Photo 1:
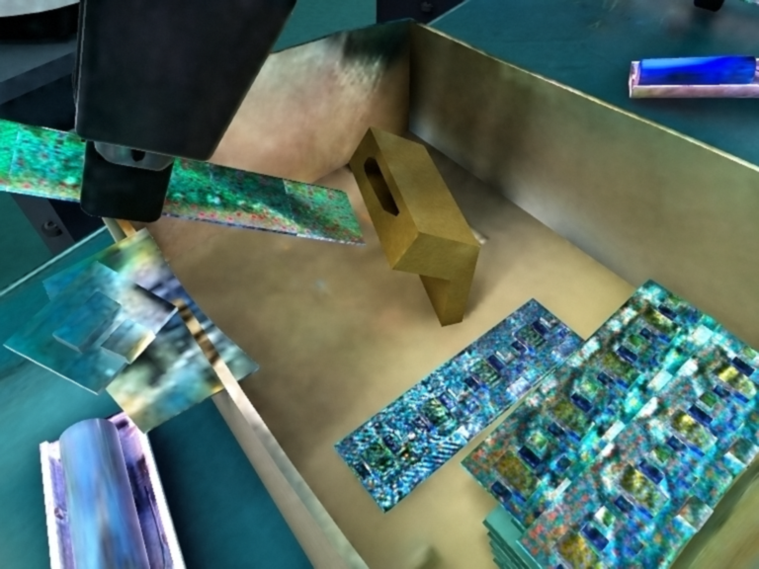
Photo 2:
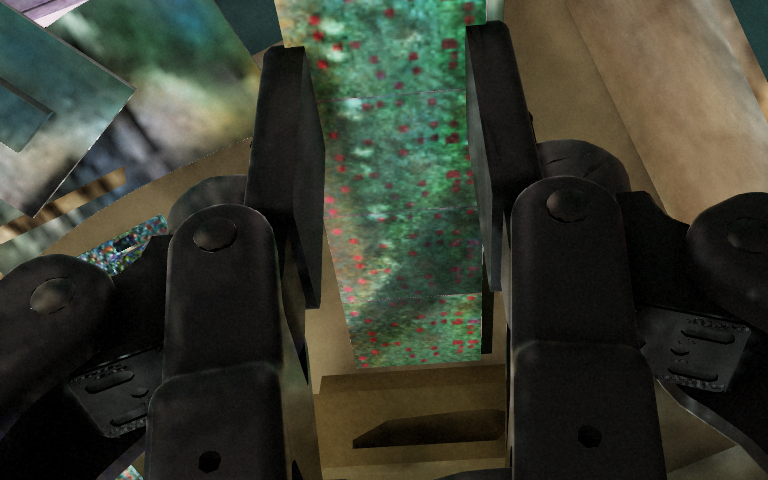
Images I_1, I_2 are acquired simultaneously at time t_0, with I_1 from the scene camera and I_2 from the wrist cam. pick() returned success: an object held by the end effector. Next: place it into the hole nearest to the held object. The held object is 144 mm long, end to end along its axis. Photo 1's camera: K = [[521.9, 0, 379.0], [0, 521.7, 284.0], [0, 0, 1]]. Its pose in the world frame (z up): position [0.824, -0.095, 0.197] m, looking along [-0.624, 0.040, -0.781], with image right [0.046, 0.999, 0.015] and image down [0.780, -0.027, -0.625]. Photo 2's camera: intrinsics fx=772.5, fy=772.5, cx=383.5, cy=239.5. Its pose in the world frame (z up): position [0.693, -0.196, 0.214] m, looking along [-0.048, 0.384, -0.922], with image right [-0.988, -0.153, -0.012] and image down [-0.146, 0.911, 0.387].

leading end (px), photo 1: (352, 218)
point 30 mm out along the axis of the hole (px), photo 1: (311, 167)
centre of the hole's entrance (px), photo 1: (379, 187)
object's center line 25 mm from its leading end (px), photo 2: (418, 299)
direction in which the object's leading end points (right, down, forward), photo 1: [0.84, 0.09, 0.53]
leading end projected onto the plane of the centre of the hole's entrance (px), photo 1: (359, 219)
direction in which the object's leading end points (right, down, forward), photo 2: [0.09, 0.64, 0.76]
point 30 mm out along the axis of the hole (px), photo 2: (425, 370)
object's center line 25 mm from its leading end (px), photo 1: (295, 207)
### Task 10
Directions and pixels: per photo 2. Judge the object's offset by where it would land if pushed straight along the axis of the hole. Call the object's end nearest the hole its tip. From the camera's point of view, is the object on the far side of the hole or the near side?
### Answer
The far side
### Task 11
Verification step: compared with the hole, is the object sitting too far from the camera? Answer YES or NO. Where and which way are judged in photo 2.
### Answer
YES
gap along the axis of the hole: 3.1 mm
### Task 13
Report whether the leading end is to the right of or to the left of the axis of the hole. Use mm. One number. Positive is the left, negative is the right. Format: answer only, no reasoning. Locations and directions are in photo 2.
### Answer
0.1
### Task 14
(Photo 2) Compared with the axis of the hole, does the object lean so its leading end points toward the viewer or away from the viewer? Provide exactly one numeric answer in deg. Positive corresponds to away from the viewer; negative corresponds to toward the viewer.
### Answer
-3
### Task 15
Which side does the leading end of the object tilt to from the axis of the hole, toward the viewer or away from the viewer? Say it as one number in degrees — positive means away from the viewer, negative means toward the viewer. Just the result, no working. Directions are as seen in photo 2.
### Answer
-3
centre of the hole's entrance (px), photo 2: (430, 428)
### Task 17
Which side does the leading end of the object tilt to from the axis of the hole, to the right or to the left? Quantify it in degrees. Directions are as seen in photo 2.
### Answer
0°
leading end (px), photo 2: (424, 357)
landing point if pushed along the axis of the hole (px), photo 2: (424, 363)
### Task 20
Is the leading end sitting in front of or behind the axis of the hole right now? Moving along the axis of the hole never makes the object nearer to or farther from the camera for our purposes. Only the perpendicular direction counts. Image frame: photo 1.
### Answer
behind
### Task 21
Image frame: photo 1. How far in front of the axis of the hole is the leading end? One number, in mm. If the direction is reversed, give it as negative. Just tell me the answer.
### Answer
-9.5
